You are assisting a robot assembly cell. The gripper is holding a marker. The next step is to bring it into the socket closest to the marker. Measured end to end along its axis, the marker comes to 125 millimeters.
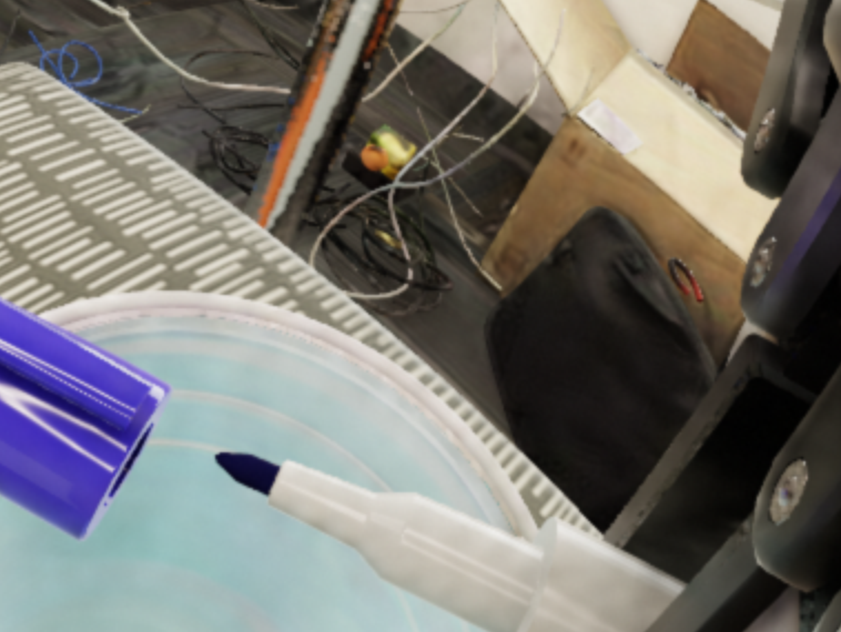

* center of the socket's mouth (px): (128, 462)
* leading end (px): (214, 455)
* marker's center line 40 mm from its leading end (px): (536, 599)
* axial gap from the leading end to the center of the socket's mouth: 8.3 mm
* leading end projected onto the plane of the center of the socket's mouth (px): (150, 419)
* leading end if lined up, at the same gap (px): (191, 497)
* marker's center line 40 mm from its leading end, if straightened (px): (506, 630)
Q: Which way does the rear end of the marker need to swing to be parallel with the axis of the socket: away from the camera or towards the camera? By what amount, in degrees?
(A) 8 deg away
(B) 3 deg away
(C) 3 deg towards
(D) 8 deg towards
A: A
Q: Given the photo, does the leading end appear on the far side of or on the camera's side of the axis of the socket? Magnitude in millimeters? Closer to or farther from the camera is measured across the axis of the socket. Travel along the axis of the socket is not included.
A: Hard to tell from this view: probably between 5.0 mm to the camera's side and 9.0 mm to the far side. A closer look or another angle would help.
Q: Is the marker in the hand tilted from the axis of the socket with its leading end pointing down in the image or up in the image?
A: down
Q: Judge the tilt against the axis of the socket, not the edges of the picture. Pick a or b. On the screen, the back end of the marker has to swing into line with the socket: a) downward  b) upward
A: a
